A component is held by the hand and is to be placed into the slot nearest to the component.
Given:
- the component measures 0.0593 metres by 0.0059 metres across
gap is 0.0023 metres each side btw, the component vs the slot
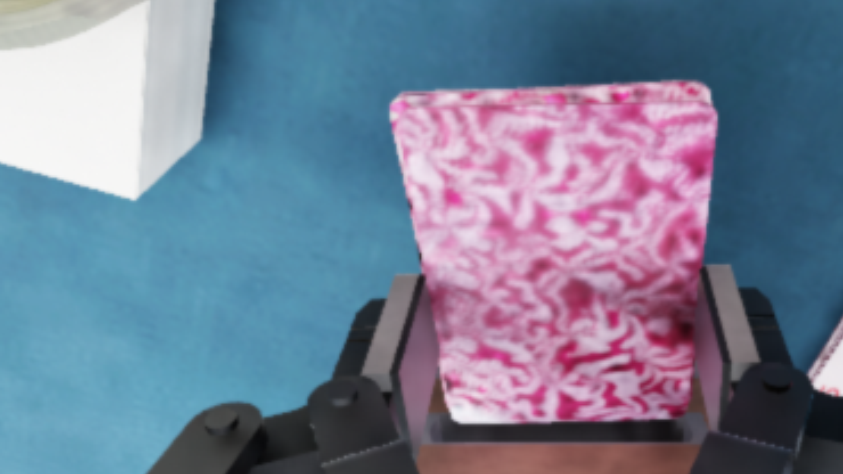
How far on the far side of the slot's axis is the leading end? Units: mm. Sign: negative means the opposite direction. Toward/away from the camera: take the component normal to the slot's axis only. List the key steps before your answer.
Leading end at [570, 412], slot at [560, 428]
Gap along the axis ≈ 1.9 mm
Pushed straight in, it lands at [570, 418]
Its miss has a component of 9.5 px away from the camera
Scale that way ≈ 2.64 px/mm
Offset = 9.5 / 2.64 = 3.6 mm
Answer: 3.6
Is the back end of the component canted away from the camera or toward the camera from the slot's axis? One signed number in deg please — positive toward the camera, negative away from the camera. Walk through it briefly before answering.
If it were straight, the component would be seen about 51° from end-on
It's seen about 40° from end-on
Its back end leans 51 - 40 = 11° toward the camera, so its leading end points away from the camera
Answer: 11
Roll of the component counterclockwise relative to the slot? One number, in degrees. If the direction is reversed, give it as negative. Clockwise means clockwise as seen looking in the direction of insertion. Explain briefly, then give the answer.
Across its leading end, its midline runs from [458, 416] to [682, 409]
Matched to the slot, that would run from [458, 413] to [682, 411]
So it's rolled about 2° counterclockwise
Answer: 2
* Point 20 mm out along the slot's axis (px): [558, 362]
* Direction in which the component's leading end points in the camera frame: [0.02, 0.73, 0.68]
